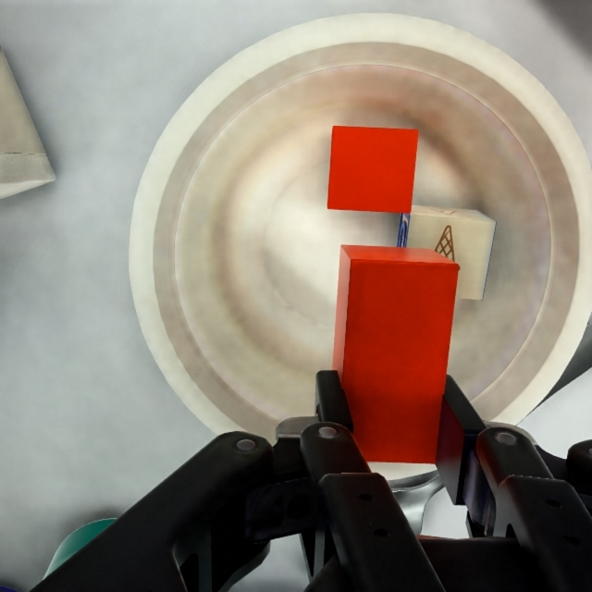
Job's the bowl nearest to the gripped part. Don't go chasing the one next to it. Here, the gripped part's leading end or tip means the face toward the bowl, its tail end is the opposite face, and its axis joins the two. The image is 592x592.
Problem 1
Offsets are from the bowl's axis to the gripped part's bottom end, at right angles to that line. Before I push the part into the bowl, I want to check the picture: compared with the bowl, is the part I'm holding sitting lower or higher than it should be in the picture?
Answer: lower
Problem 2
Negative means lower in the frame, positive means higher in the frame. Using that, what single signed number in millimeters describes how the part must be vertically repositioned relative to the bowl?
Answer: +20 mm
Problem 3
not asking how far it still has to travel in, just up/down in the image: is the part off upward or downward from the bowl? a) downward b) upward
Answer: a
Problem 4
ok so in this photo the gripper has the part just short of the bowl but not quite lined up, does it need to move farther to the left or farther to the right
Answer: farther to the left
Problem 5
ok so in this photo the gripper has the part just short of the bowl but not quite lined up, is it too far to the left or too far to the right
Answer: too far to the right
